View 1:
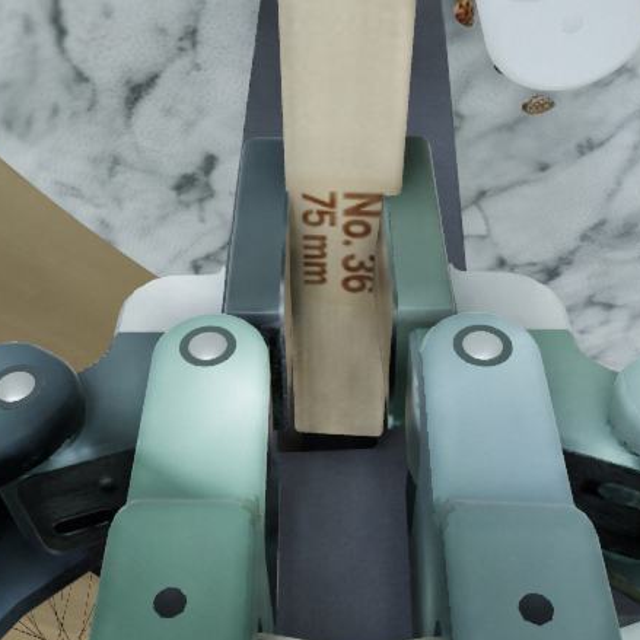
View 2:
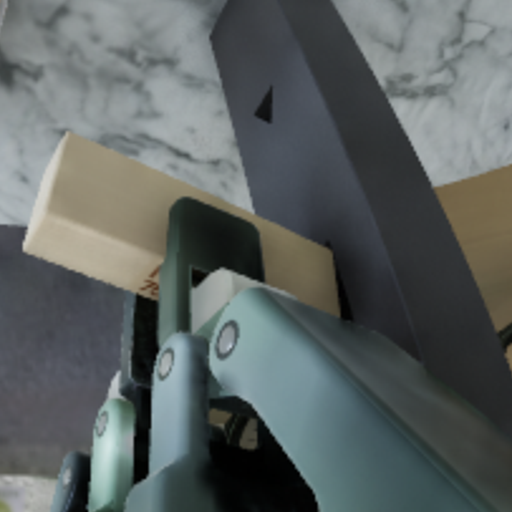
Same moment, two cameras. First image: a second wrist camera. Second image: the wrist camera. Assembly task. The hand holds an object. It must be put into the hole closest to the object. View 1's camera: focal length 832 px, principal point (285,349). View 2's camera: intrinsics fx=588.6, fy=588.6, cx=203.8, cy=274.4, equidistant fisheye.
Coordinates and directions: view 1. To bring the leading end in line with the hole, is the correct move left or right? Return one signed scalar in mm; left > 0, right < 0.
2.4
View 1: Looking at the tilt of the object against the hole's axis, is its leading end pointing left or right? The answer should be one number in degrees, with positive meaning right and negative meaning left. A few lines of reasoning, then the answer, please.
Leading end at (342,381)
50 mm back along its center line: (347,130)
If it were straight, that would be at (284,172)
The difference has a component of 74.6 px right
At about 7.62 px/mm, that's 74.6 / 7.62 = 9.8 mm
Its back end leans asin(9.8 / 50) = 11° that way, so its leading end points left
So: -11
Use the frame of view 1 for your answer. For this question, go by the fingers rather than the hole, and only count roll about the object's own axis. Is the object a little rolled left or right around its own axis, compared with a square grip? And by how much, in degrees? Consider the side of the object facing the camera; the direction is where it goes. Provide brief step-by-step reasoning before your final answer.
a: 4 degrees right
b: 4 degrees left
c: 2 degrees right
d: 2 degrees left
Across its leading end, its midline runs from (301,379) to (383,384)
Square in the fingers, that would run from (301,381) to (383,382)
So it's rolled about 4° left
So: b
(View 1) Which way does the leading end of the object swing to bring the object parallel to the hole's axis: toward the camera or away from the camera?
Away
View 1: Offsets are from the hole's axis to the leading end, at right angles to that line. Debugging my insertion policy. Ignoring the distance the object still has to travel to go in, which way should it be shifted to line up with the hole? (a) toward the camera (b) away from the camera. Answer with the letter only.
b
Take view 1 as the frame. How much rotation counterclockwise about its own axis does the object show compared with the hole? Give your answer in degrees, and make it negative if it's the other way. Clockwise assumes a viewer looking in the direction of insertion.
-1
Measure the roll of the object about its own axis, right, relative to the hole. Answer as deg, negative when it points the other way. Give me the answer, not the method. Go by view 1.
-1
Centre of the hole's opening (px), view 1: (328,382)
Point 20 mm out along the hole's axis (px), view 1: (308,316)
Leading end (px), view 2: (319,301)
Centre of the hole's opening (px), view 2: (324,300)
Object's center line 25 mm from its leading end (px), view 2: (240,268)
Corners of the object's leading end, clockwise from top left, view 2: (299,277), (333,249), (343,329), (305,355)
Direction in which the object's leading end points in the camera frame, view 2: [0.85, 0.34, 0.40]
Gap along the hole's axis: 4.4 mm
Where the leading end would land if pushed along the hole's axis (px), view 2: (333,303)
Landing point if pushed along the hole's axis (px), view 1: (345,395)
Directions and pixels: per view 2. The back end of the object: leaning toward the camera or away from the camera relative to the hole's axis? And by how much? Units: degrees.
2 degrees toward
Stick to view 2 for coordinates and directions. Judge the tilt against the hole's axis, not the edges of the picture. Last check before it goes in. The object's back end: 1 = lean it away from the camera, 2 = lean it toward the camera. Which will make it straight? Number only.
1
